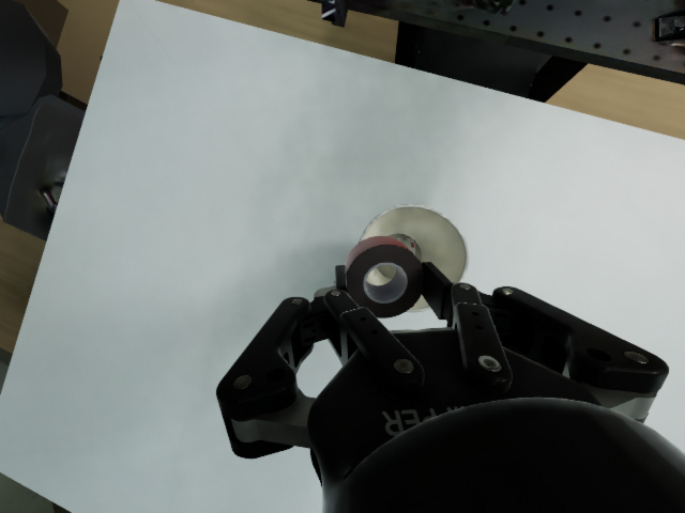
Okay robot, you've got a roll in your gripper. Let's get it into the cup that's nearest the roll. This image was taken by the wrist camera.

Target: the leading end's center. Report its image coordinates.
(379, 270)

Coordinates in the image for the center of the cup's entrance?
(411, 257)

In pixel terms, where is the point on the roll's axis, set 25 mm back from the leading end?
(385, 283)

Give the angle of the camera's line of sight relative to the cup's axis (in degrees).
8°

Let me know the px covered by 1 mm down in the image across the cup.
1.2

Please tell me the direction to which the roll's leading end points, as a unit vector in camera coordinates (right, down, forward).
[-0.03, -0.30, 0.95]

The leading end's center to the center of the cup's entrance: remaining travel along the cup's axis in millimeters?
Unclear when looking along the axis: roughly 1 to 24 mm. A side view would settle it.

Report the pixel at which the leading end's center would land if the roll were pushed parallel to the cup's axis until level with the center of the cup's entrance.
(378, 268)

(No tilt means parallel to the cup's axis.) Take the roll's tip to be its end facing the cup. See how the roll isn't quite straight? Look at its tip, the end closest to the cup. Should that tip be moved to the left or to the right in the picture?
Right

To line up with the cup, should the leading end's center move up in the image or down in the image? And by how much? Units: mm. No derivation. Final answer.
up, 9.2 mm

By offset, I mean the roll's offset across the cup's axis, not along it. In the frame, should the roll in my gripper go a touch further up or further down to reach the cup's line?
up

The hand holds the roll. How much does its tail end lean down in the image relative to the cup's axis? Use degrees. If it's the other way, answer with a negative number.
17

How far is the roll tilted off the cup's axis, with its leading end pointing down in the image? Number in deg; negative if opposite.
-17

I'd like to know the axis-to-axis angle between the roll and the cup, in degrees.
19°
